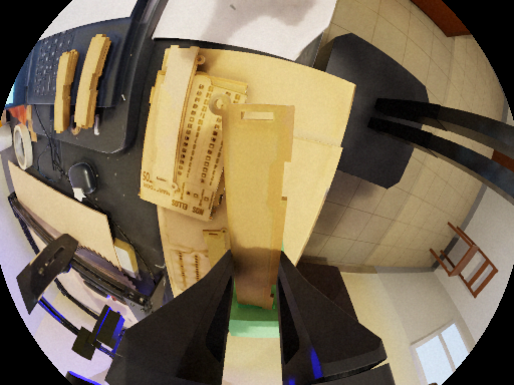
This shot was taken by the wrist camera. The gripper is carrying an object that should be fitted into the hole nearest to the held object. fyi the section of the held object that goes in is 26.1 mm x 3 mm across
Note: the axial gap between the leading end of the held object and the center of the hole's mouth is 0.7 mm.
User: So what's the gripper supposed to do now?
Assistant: Turn the object 10.9° anticlockwise, as seen from its rear end. Then push it straight in.

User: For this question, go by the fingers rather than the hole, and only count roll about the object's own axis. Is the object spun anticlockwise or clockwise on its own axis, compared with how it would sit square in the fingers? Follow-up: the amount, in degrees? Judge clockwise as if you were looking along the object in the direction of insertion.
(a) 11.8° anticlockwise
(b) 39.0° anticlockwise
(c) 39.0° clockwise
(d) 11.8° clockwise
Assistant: d
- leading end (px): (254, 305)
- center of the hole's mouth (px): (255, 305)
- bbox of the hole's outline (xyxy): [235, 301, 274, 308]
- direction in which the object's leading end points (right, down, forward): [-0.01, 0.88, 0.47]
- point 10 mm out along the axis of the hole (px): (255, 299)
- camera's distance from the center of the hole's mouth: 14.7 cm
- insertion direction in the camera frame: [0.00, 0.89, 0.45]
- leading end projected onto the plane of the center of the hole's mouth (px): (254, 305)
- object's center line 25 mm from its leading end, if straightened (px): (254, 288)
